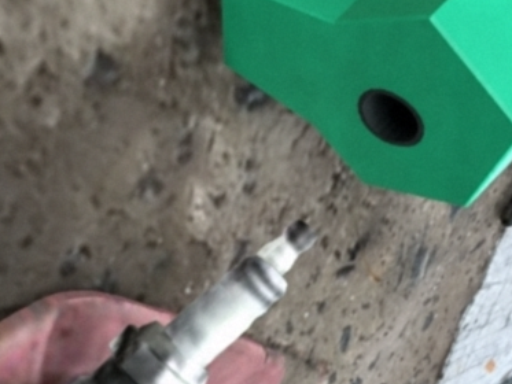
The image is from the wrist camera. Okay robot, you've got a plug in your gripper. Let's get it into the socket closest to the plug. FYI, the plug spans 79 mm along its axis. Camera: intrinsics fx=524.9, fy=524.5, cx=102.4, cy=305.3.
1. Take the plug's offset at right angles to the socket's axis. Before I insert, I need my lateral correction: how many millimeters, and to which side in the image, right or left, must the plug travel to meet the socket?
3.9 mm, left
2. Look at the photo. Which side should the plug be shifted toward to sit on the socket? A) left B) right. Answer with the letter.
A
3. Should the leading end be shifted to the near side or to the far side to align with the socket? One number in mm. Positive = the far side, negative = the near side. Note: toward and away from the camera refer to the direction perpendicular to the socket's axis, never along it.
6.2
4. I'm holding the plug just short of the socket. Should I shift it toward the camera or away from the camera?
I should shift it away from the camera.
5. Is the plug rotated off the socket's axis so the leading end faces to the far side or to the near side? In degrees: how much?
Near side, 11.0°
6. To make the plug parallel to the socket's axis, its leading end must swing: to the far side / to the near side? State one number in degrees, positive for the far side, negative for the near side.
11.0
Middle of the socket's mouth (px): (389, 118)
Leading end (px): (307, 228)
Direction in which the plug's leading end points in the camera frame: [0.69, -0.71, -0.12]
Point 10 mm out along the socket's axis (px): (358, 150)
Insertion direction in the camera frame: [0.71, -0.70, 0.07]
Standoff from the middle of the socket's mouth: 33.4 mm
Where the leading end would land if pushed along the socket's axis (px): (419, 115)
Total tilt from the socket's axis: 11.0°
